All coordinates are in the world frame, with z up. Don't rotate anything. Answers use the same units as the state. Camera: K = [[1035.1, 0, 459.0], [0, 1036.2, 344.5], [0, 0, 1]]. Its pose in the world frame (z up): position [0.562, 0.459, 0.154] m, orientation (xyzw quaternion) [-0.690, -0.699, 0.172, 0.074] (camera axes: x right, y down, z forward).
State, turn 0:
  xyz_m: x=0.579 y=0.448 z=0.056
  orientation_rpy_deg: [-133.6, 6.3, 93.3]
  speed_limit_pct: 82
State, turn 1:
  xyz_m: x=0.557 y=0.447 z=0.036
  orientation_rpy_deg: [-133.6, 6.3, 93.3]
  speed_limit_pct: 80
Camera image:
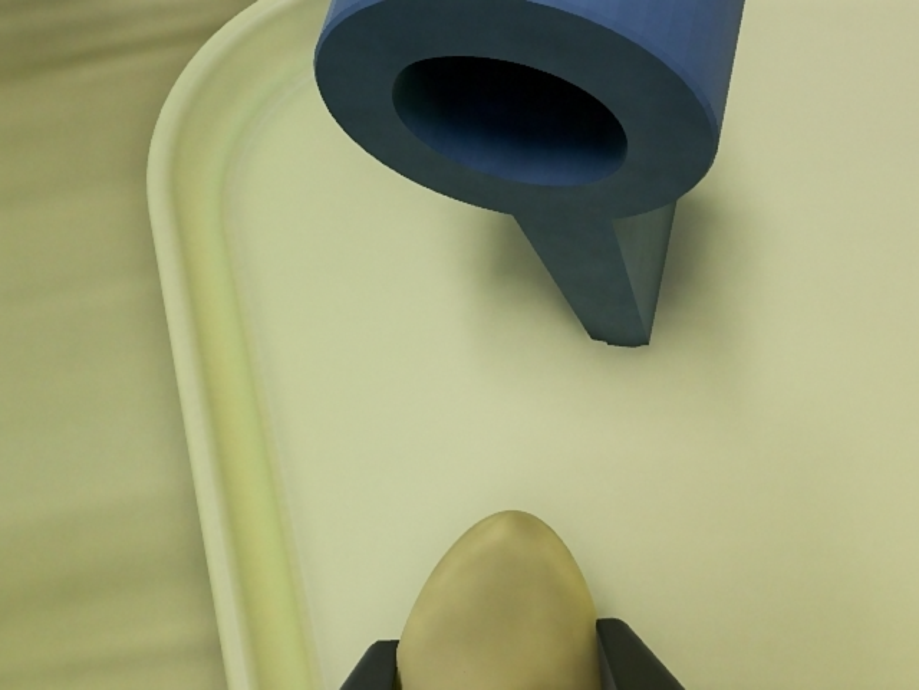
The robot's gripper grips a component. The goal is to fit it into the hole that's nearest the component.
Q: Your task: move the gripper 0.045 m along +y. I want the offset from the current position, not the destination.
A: x=0.000 y=0.045 z=0.000
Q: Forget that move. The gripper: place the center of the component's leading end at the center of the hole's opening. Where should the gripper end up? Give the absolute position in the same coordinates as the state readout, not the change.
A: x=0.522 y=0.448 z=0.058
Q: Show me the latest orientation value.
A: [-133.6, 6.3, 93.3]
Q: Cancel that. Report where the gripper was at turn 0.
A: x=0.579 y=0.448 z=0.056
